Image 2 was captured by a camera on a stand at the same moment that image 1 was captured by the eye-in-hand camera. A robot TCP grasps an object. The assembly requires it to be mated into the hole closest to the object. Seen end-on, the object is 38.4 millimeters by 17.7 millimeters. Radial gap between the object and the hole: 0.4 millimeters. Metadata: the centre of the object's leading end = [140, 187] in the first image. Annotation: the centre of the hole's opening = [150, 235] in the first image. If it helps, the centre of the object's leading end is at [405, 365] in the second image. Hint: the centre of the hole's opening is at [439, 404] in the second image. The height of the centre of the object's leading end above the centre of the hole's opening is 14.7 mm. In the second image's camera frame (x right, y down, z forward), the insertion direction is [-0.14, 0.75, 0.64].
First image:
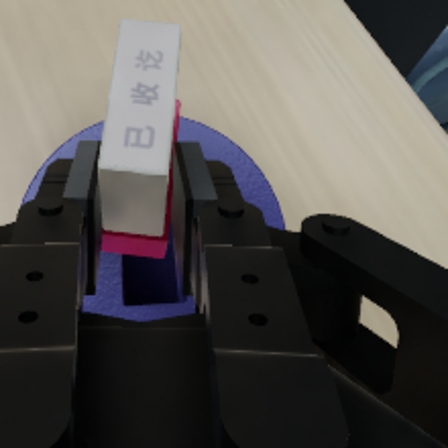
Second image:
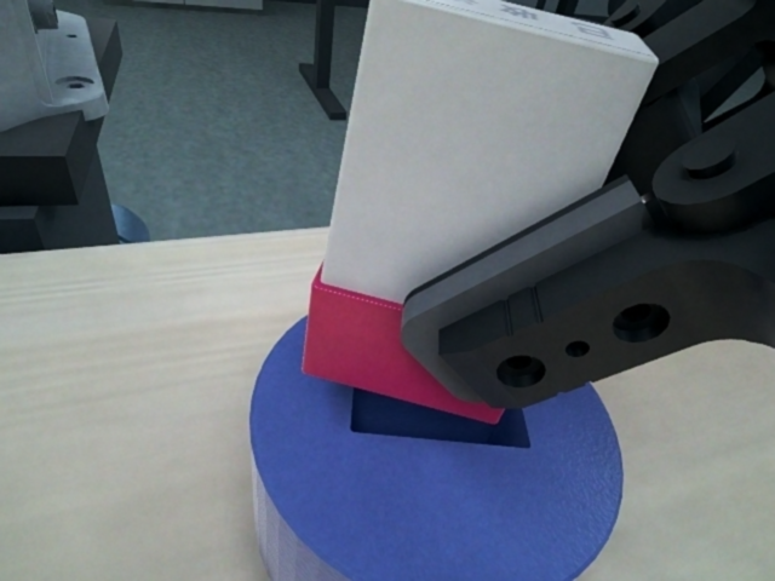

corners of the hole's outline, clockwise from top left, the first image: [116, 175], [175, 172], [187, 302], [122, 306]
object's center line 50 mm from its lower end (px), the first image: [141, 121]
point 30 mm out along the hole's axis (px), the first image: [152, 205]
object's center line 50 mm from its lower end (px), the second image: [478, 130]
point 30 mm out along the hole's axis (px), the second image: [472, 307]
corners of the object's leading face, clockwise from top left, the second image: [325, 313], [498, 358], [497, 426], [300, 373]
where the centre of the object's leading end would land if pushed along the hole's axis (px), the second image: [394, 409]
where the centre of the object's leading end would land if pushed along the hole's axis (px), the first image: [140, 203]
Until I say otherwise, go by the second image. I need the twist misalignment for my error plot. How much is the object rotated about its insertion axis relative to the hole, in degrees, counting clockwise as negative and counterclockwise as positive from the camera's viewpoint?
-10°
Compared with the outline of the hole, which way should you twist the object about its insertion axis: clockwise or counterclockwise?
Twist it counterclockwise.
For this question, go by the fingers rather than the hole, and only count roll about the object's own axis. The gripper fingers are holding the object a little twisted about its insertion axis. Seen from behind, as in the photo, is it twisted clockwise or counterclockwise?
Clockwise
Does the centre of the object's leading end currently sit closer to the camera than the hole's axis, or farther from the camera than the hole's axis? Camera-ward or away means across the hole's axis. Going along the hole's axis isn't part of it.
closer
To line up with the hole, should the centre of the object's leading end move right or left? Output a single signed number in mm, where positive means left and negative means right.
-9.2
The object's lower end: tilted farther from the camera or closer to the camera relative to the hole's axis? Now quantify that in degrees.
closer, 1 degree
